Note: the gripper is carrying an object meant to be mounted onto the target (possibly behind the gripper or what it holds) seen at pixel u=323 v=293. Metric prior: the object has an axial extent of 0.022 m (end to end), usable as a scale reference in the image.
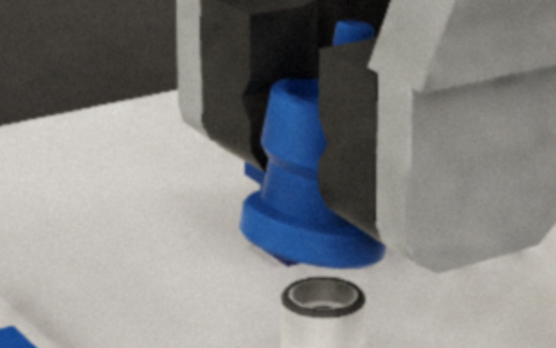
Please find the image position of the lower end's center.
(310,244)
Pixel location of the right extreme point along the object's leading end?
(384,258)
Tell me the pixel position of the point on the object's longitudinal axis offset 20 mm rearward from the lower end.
(351,47)
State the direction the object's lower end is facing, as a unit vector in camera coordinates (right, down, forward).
[-0.19, 0.96, 0.21]
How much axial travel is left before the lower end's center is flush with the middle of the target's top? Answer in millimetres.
5.9 mm
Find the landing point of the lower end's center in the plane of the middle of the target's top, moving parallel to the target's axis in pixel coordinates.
(310,298)
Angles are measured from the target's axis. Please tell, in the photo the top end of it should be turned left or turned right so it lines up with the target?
left
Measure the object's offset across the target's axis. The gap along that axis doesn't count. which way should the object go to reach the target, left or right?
right
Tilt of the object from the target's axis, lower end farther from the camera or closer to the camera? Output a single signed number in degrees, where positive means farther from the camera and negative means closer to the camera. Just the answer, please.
-7.7
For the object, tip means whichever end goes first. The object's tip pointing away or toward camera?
toward
